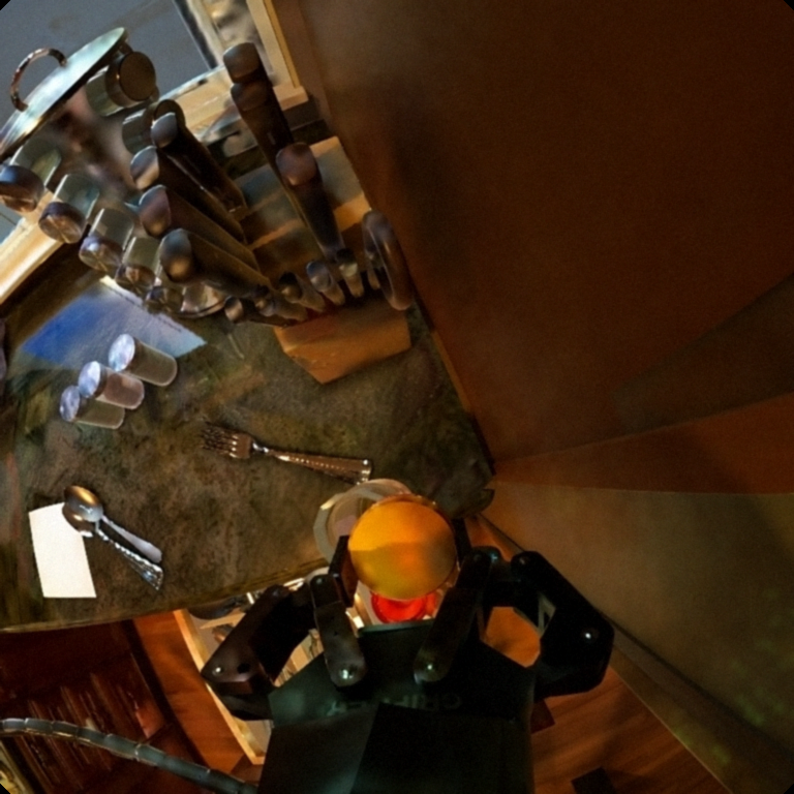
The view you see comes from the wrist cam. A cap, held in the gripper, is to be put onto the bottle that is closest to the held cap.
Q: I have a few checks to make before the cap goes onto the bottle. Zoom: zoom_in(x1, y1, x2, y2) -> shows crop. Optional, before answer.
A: zoom_in(230, 390, 560, 720)
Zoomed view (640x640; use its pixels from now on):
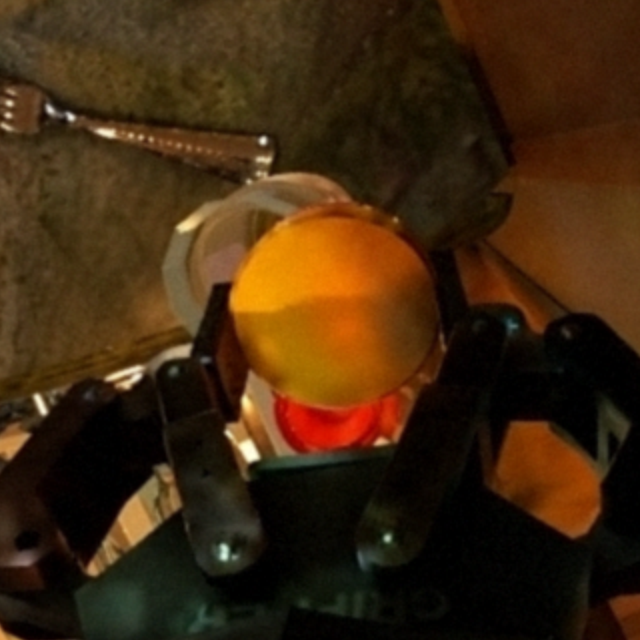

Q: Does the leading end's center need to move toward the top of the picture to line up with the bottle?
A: yes

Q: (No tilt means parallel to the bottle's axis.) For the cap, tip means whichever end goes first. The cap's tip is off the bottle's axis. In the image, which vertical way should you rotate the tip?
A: Down

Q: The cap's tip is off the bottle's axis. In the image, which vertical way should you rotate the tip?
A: Down

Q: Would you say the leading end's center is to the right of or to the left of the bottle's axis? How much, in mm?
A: 28 mm right

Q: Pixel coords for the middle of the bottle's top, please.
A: (241,277)

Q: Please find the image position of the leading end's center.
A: (338,295)

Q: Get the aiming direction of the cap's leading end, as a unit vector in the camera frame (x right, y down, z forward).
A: [0.08, 0.16, 0.98]

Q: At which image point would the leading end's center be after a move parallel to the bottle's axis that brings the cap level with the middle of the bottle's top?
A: (340,291)
